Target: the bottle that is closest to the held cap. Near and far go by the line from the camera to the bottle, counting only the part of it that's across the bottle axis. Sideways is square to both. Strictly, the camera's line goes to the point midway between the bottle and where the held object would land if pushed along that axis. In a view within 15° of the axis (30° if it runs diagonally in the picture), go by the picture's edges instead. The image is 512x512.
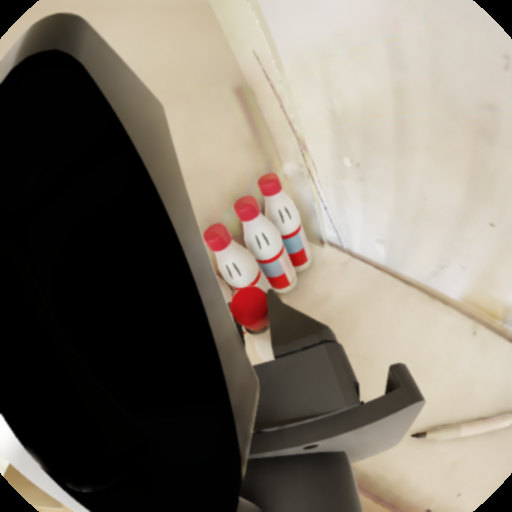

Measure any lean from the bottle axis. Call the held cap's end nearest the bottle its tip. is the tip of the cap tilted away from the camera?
yes
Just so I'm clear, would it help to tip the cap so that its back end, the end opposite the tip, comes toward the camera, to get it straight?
No
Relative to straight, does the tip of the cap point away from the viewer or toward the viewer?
away
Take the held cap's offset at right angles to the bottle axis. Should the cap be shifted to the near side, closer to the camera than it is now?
Yes
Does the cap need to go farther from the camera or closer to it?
Closer to the camera, by 4.2 mm.
